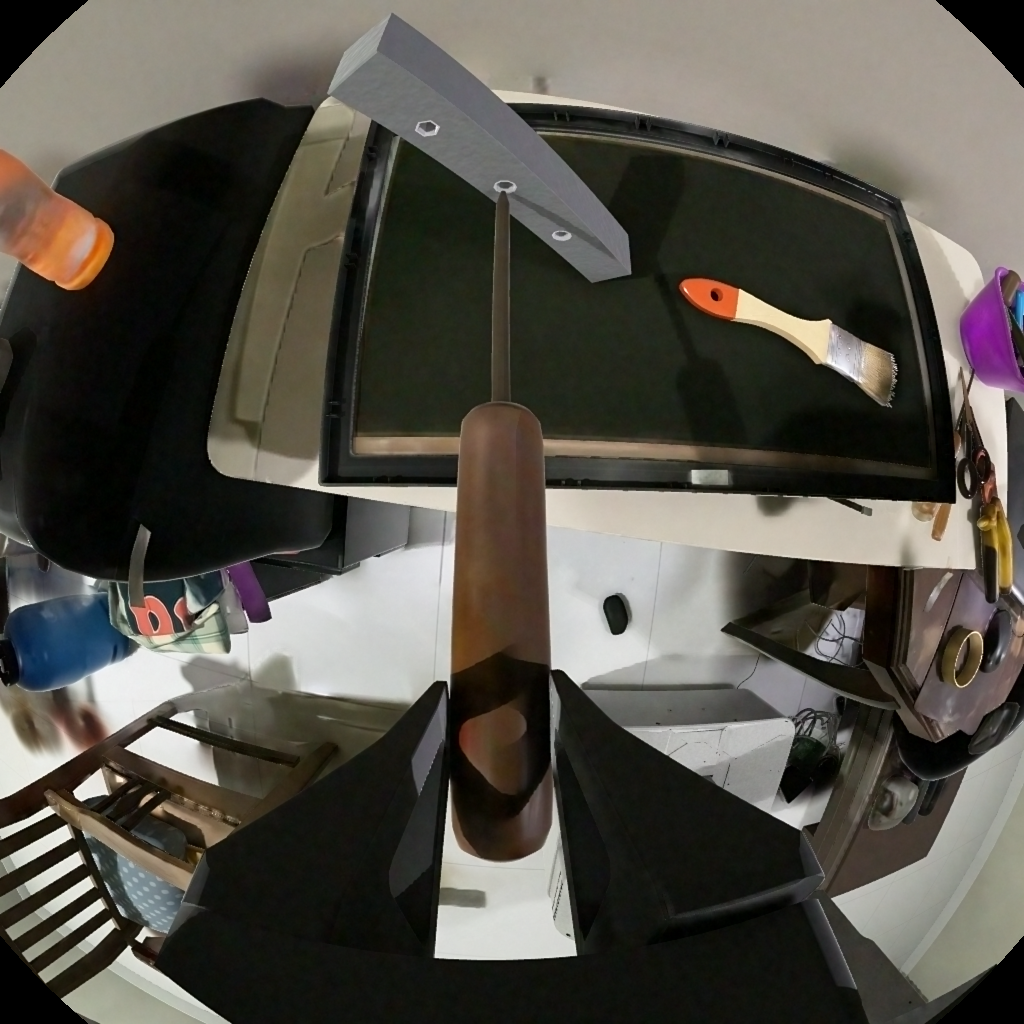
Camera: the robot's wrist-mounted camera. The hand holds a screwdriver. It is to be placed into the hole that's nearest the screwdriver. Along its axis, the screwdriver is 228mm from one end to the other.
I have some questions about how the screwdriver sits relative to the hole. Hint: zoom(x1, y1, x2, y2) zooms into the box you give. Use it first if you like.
zoom(460, 150, 560, 250)
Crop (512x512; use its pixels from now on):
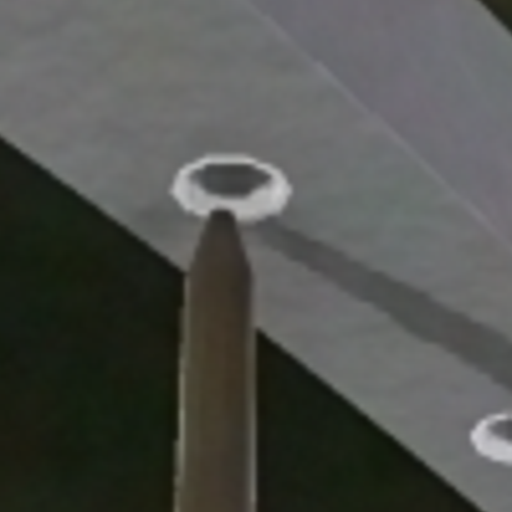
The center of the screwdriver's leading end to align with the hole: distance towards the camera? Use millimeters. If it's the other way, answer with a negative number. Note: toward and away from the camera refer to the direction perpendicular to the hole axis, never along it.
1.5
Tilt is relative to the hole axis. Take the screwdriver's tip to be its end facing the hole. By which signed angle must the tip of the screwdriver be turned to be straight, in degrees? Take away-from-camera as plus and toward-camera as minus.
-15°
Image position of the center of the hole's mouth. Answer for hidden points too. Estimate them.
(231, 189)
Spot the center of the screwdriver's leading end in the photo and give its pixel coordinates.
(221, 218)
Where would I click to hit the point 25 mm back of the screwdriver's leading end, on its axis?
(218, 402)
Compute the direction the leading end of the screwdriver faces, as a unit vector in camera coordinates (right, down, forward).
[0.00, -0.97, 0.26]
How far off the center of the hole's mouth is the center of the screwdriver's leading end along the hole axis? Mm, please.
2.0 mm
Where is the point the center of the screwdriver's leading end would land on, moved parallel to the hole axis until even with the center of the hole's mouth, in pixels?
(221, 200)
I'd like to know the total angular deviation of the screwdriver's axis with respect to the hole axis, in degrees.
15°
